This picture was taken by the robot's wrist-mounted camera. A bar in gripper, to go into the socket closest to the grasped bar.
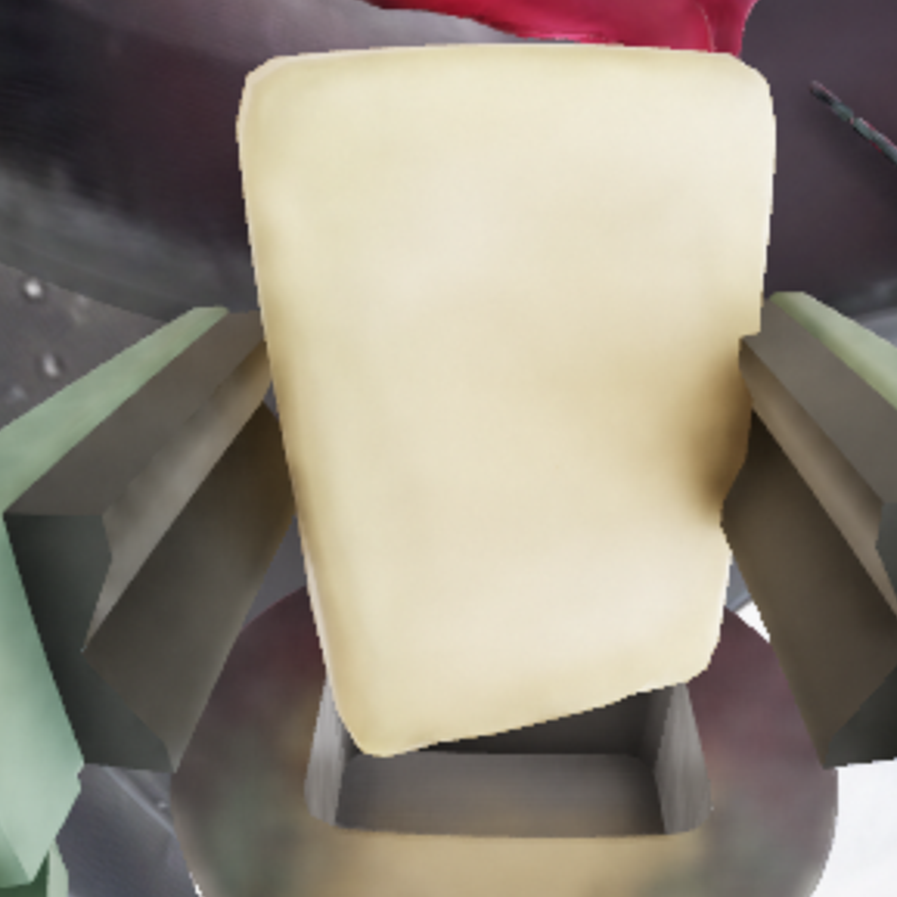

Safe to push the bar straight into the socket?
No. Tilt the bar's rear end 3° right, pivoting on its leading end. Roll it 17° clockwise, as seen from its rear end. Move the bar 10 mm to the near side. Then guide it straight in.

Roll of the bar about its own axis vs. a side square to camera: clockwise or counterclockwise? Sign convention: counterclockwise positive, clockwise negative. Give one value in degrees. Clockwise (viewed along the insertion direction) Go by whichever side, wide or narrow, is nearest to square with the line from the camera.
18

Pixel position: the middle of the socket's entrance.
(508, 732)

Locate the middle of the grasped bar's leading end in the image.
(509, 654)

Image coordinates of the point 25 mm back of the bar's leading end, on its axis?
(507, 489)

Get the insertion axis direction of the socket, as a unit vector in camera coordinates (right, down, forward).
[-0.01, 0.89, 0.45]

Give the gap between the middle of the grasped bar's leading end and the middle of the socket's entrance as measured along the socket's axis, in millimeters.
4

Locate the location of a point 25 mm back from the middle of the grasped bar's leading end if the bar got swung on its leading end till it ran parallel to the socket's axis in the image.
(519, 490)

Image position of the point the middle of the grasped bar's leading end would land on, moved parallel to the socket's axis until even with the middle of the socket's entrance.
(508, 676)

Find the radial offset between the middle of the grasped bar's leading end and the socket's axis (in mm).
10
